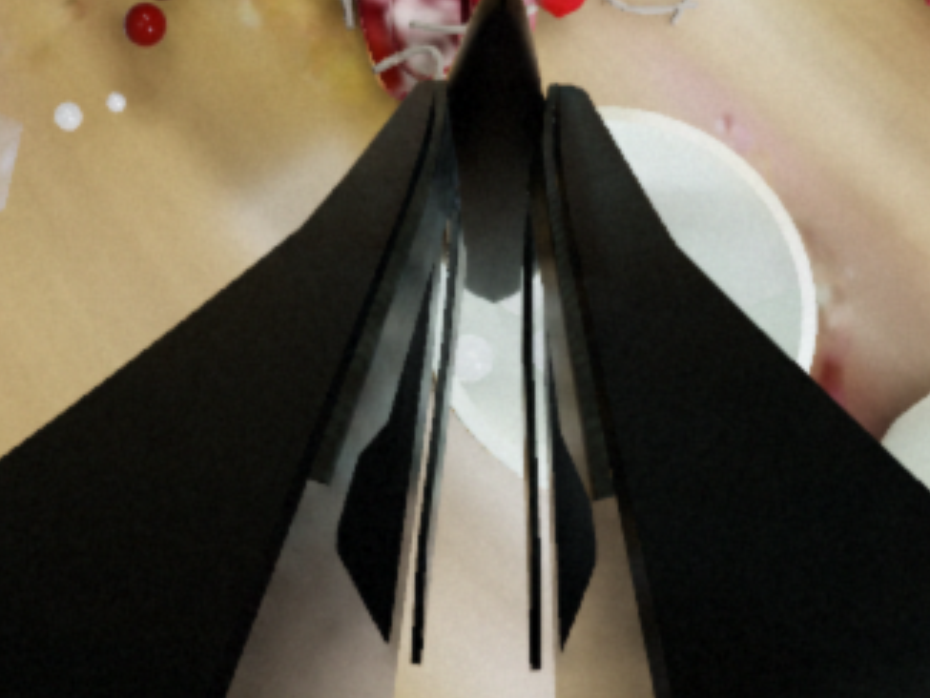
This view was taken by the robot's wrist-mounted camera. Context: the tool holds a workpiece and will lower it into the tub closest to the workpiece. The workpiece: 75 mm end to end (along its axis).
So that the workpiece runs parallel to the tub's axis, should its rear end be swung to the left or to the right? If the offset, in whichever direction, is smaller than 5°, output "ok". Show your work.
Leading end at [493, 287]
50 mm back along its center line: [492, 128]
If it were straight, that would be at [591, 188]
The difference has a component of 94.1 px to the left
At about 8.49 px/mm, that's 94.1 / 8.49 = 11.1 mm
Its rear end leans asin(11.1 / 50) = 13° that way, so its leading end points to the right
So: right

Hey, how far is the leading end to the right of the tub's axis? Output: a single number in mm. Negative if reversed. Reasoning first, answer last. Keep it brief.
Leading end at [493, 287], tub at [633, 296]
Gap along the axis ≈ 2.8 mm
Pushed straight in, it lands at [489, 291]
Its miss has a component of 144.0 px to the left
Scale that way ≈ 5.69 px/mm
Offset = 144.0 / 5.69 = 25.3 mm
So: -25.3

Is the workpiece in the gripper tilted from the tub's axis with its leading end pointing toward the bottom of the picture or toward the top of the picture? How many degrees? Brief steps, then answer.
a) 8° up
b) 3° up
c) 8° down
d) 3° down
Leading end at [493, 287]
50 mm back along its center line: [492, 128]
If it were straight, that would be at [591, 188]
The difference has a component of 57.7 px toward the top of the picture
At about 8.06 px/mm, that's 57.7 / 8.06 = 7.2 mm
Its rear end leans asin(7.2 / 50) = 8° that way, so its leading end points toward the bottom of the picture
So: c
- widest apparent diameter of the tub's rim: 376 px
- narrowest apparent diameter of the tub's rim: 352 px
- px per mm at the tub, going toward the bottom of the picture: 5.5
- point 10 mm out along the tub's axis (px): [655, 283]
